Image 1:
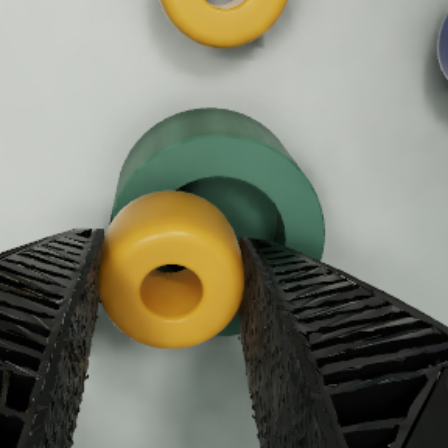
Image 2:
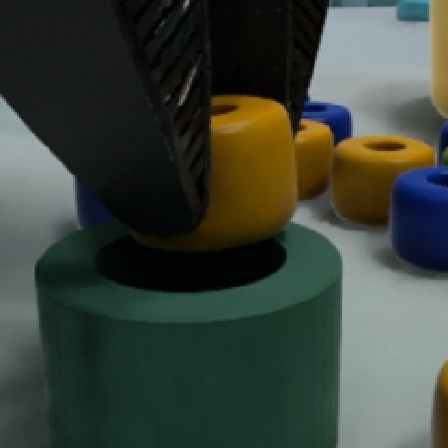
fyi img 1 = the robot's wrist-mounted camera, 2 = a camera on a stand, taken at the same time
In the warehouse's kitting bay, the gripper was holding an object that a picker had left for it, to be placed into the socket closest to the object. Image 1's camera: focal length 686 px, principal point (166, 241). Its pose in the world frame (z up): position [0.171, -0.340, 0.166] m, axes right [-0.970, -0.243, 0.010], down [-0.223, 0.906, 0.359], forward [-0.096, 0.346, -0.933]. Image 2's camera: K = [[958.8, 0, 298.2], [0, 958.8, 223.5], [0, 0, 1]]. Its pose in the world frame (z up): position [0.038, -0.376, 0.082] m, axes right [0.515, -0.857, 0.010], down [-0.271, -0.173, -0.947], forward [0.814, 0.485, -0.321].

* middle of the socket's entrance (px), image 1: (216, 242)
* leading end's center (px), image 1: (169, 247)
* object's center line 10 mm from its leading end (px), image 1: (170, 269)
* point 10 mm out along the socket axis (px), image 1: (220, 261)
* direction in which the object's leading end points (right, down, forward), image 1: [-0.01, -0.44, 0.90]
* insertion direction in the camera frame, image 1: [-0.01, -0.36, 0.93]
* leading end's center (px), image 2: (212, 227)
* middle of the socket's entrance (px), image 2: (191, 255)
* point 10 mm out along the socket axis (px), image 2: (189, 192)
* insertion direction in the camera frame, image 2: [-0.01, 0.95, 0.32]
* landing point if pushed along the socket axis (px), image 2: (212, 234)
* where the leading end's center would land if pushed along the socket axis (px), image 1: (169, 245)

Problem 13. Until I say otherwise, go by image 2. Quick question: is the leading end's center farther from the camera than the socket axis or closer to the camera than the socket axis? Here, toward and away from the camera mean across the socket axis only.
farther

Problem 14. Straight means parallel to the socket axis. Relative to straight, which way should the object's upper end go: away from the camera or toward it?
Its upper end should go toward the camera.

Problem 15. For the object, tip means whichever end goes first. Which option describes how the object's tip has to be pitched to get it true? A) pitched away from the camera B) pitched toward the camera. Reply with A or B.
A
